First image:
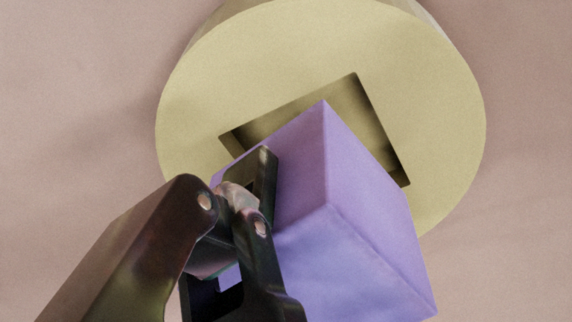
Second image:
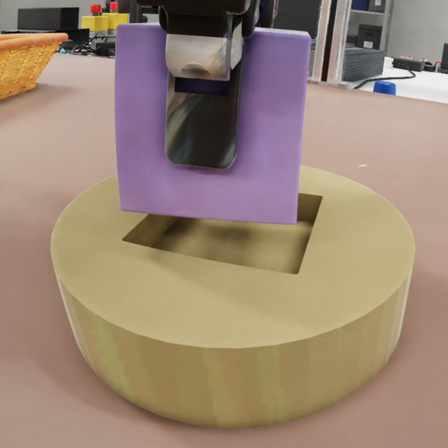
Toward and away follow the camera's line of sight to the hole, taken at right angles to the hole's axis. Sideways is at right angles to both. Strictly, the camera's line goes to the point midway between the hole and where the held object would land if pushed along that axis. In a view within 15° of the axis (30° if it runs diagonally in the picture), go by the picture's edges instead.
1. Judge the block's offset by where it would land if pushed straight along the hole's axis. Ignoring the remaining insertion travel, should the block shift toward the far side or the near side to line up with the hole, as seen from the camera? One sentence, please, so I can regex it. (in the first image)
It should shift toward the near side.

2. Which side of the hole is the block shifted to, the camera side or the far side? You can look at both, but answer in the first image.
The far side, 2.9 mm.

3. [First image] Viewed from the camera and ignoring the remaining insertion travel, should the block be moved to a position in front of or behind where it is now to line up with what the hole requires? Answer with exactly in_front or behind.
in_front

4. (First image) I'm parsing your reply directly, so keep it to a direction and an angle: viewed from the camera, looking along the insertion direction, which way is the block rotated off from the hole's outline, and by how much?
counterclockwise 10.8°

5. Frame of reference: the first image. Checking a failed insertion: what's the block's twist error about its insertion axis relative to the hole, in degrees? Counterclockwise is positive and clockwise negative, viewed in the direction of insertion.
10.8°

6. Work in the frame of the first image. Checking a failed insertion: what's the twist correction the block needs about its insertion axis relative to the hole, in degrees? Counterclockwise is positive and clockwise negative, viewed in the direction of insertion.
-10.8°

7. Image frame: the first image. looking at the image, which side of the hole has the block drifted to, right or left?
left
